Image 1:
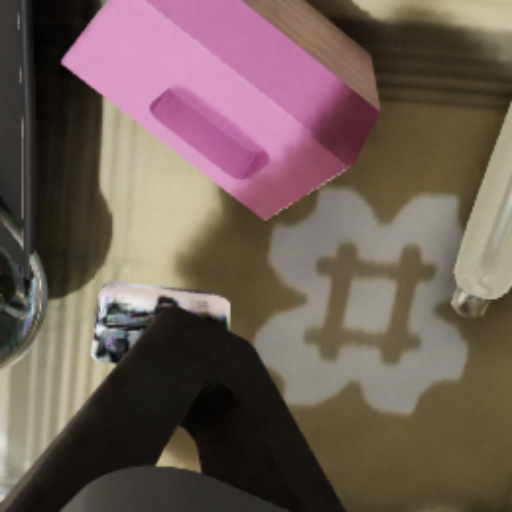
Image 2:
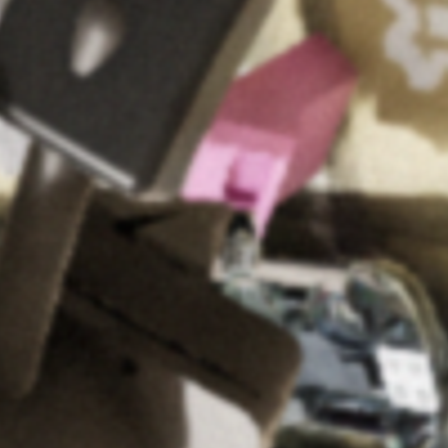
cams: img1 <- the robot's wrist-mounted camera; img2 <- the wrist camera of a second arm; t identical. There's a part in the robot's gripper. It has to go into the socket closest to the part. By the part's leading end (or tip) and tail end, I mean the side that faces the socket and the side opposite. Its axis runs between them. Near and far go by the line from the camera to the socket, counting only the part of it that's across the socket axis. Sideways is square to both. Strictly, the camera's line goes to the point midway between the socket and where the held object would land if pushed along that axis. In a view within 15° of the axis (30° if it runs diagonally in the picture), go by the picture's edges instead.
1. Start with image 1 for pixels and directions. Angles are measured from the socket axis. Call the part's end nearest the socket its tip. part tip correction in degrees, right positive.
23
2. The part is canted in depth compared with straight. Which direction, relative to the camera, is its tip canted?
Away from the camera
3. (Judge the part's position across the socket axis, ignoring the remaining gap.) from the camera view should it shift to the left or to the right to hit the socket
to the left
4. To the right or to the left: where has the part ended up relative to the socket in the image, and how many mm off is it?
To the right, 7.6 mm
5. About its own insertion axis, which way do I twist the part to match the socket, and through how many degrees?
Clockwise, through 21 degrees.
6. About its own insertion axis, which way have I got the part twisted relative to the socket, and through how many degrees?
Counterclockwise, through 21 degrees.
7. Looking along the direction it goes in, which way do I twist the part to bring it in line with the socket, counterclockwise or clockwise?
Twist it 21° clockwise.
